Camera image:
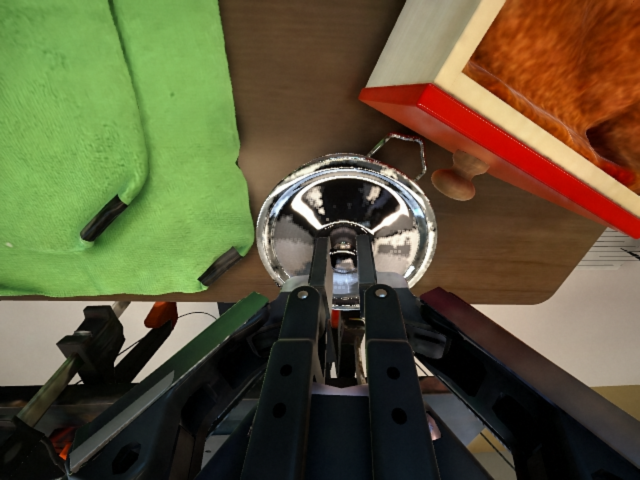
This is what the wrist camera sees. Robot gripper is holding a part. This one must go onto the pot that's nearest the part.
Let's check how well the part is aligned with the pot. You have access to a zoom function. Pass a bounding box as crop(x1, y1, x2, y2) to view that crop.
crop(150, 0, 450, 300)
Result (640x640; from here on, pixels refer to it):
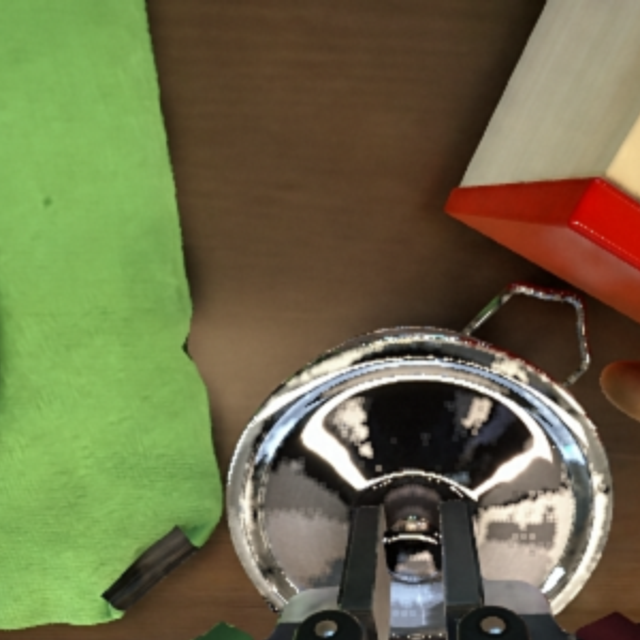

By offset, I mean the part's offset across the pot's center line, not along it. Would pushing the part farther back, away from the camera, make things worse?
No

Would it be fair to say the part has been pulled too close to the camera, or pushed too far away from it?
pulled

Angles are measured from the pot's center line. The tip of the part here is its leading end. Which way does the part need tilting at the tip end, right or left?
Left

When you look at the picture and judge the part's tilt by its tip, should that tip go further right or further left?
The tip should go further left.

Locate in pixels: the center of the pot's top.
(405, 487)

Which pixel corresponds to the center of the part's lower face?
(412, 526)

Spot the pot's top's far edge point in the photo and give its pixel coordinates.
(434, 599)

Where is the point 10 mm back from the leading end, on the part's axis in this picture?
(413, 548)

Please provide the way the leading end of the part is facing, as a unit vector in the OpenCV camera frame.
[0.08, -0.53, 0.84]

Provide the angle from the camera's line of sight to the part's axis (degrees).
34°

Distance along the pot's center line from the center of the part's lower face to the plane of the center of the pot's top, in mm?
31.4 mm

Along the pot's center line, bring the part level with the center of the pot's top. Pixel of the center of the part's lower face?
(399, 471)
